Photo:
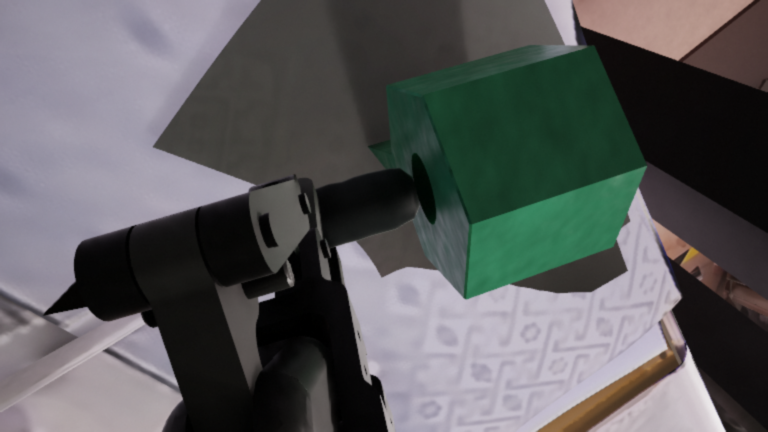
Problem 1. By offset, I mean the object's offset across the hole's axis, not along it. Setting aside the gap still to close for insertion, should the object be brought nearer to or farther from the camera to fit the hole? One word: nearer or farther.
nearer
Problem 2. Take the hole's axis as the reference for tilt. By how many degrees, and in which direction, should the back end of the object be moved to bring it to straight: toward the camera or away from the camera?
6.6°, toward the camera
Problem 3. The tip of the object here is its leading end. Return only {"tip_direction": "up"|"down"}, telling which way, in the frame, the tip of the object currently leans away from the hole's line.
{"tip_direction": "down"}
